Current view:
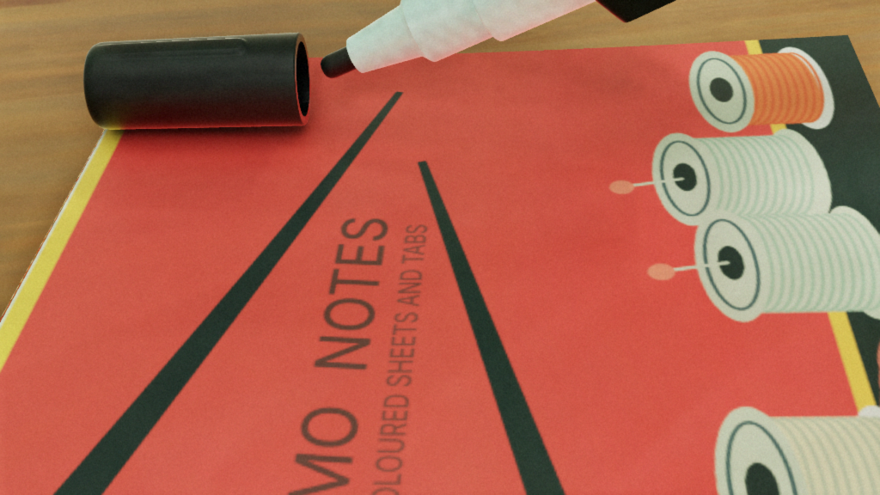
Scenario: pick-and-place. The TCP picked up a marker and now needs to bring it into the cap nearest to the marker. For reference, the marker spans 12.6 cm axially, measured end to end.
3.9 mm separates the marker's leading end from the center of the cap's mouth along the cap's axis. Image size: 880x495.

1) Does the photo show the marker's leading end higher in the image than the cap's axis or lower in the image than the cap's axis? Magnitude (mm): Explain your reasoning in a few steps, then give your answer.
Leading end at (324, 69), cap at (303, 79)
Gap along the axis ≈ 3.9 mm
Pushed straight in, it lands at (301, 70)
Its miss has a component of 8.7 px up in the image
Scale that way ≈ 6.19 px/mm
Offset = 8.7 / 6.19 = 1.4 mm
So: Higher, 1.4 mm
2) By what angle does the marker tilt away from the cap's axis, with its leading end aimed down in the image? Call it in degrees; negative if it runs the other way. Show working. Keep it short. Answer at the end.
Leading end at (324, 69)
20 mm back along its center line: (432, 21)
If it were straight, that would be at (447, 65)
The difference has a component of 44.1 px up in the image
At about 6.37 px/mm, that's 44.1 / 6.37 = 6.9 mm
Its back end leans asin(6.9 / 20) = 20° that way, so its leading end points down in the image
So: 20
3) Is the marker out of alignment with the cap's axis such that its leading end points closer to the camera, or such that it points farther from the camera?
Farther
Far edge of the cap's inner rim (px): (309, 78)
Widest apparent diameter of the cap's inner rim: 75 px
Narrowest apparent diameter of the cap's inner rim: 13 px
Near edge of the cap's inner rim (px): (296, 79)
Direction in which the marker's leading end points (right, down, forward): [-0.87, 0.33, 0.35]
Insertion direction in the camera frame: [-1.00, 0.02, 0.07]
